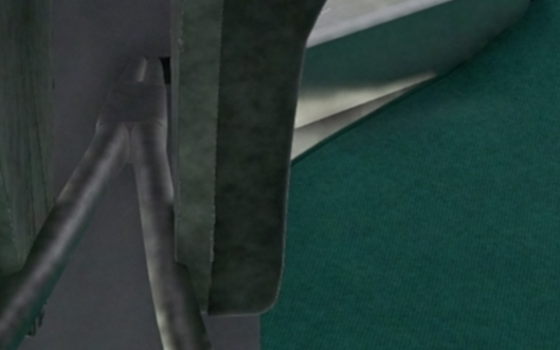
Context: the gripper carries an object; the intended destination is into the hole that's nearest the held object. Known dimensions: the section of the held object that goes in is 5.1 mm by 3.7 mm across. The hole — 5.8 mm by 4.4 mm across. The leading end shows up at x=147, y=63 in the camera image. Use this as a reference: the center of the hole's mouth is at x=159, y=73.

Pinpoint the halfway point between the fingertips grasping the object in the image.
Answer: x=115, y=204
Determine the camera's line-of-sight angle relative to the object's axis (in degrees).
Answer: 12.8°
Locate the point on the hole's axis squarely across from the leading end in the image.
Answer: x=160, y=74
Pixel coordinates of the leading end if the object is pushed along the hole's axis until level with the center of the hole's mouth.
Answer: x=147, y=62
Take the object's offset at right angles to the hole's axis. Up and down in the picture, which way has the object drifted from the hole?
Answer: Up
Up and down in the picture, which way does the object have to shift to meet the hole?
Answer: Down
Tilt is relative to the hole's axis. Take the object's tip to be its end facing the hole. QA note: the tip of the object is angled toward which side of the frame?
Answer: Right
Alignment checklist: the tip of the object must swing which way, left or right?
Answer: left
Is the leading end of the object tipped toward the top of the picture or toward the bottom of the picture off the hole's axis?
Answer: up
